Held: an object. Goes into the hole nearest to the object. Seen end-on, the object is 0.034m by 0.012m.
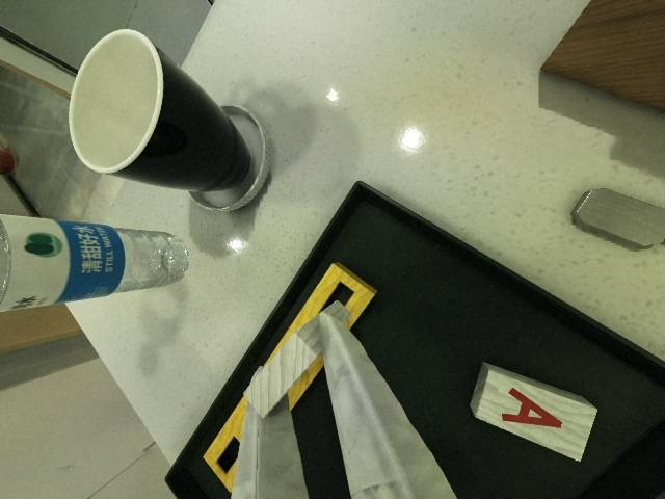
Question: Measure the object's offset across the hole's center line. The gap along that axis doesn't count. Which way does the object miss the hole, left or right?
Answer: right
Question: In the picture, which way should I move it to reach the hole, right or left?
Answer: left
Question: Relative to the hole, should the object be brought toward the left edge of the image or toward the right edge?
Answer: It should be brought toward the left edge.
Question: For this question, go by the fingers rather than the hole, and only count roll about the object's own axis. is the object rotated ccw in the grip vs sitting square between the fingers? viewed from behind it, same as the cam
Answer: yes
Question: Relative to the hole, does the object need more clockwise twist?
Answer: No.
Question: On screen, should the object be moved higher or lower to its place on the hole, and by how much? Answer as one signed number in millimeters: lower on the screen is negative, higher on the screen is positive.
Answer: +4.2 mm
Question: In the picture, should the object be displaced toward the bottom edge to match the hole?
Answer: No
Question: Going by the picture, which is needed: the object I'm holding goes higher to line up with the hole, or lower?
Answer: higher
